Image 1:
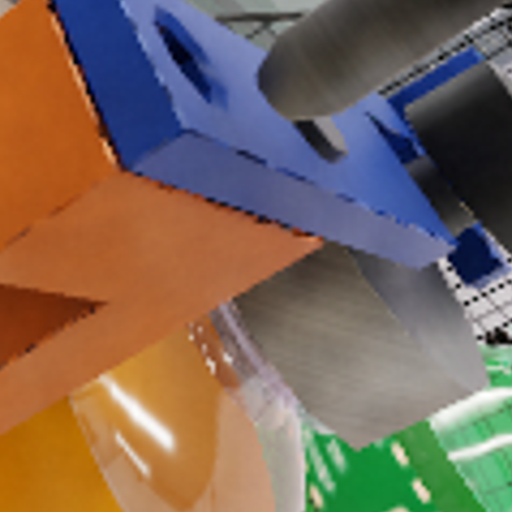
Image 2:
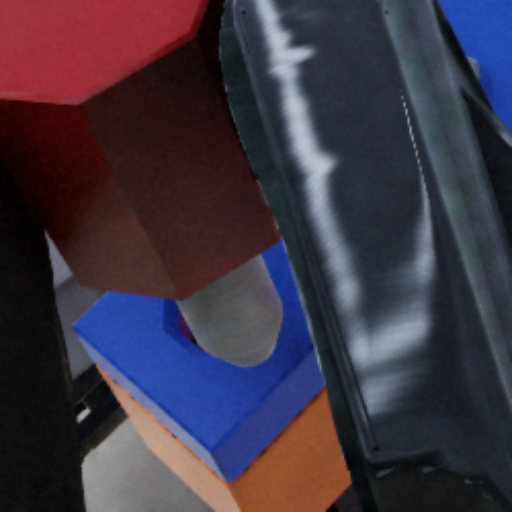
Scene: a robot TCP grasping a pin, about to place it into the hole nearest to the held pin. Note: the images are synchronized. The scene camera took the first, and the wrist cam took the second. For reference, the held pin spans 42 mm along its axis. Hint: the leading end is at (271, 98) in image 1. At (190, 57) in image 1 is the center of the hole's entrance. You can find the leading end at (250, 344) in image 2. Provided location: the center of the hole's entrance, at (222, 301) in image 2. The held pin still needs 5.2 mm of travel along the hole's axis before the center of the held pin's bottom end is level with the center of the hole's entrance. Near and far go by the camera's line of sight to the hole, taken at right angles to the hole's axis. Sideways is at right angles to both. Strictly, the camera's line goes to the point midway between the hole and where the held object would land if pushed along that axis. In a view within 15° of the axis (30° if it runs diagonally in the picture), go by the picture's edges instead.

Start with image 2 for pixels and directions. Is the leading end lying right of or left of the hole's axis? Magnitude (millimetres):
0.6 mm right
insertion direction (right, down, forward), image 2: [0.24, 0.62, 0.75]
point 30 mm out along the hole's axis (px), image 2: (119, 80)

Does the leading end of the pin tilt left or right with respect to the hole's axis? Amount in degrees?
0.7° right

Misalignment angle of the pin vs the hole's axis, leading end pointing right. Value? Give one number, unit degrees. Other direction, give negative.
0.7
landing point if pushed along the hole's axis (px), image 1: (221, 131)

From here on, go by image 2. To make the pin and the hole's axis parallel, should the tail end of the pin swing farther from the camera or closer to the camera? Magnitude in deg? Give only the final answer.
1.0° closer
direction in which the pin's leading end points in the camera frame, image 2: [0.26, 0.63, 0.73]
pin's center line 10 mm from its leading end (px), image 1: (370, 30)

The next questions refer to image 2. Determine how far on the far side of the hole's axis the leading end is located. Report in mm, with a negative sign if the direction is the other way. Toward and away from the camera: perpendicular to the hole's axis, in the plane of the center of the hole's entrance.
-8.0

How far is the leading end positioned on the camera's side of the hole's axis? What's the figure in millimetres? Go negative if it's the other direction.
8.0
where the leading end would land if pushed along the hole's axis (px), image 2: (264, 375)
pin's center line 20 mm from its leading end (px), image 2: (179, 198)

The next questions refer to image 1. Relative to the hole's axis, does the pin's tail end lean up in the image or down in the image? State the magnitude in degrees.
1.2° up

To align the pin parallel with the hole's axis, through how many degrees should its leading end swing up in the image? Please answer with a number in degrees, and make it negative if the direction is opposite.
1.2
